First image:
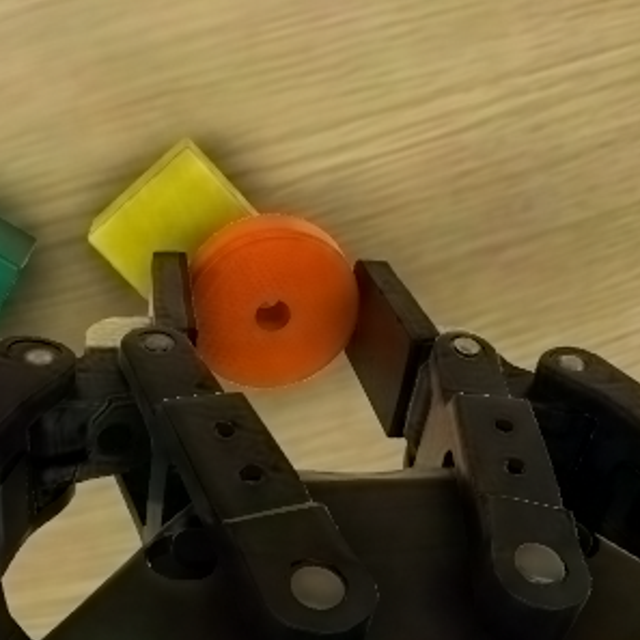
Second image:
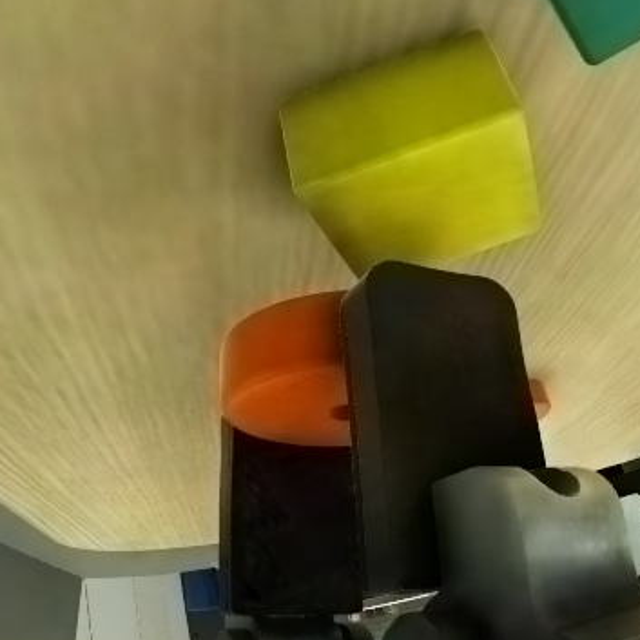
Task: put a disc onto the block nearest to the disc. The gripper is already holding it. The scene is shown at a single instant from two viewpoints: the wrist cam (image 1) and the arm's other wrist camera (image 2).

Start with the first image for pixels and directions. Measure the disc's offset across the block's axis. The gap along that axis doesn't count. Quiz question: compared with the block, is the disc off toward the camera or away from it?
Away from it

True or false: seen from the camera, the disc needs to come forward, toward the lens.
True

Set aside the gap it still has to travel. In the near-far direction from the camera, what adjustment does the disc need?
Move it nearer the camera.

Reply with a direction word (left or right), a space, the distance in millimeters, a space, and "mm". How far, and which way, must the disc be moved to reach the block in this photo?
left 15.7 mm

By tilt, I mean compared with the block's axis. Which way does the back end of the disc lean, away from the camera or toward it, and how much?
Away from the camera, 8 degrees.

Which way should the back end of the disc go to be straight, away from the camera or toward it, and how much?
Toward the camera, 8 degrees.

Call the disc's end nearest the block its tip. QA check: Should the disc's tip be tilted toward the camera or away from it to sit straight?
The tip should be tilted 8° away from the camera.
